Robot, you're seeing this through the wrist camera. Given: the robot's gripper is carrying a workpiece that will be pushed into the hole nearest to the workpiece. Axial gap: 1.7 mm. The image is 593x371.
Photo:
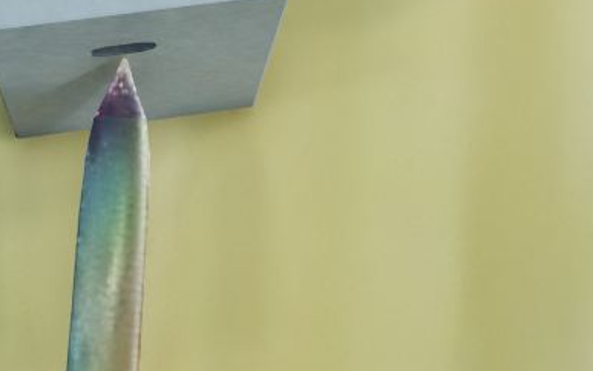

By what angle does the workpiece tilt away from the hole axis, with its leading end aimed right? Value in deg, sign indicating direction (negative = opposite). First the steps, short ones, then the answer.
Leading end at (124, 58)
50 mm back along its center line: (108, 270)
If it were straight, that would be at (160, 268)
The difference has a component of 51.6 px left
At about 4.67 px/mm, that's 51.6 / 4.67 = 11.0 mm
Its back end leans asin(11.0 / 50) = 13° that way, so its leading end points right
Answer: 13
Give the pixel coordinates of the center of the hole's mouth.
(123, 49)
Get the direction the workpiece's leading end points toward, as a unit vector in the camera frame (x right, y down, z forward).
[0.05, -0.97, 0.24]
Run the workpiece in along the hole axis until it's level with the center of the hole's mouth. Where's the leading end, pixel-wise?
(123, 51)
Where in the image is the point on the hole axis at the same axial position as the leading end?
(124, 56)
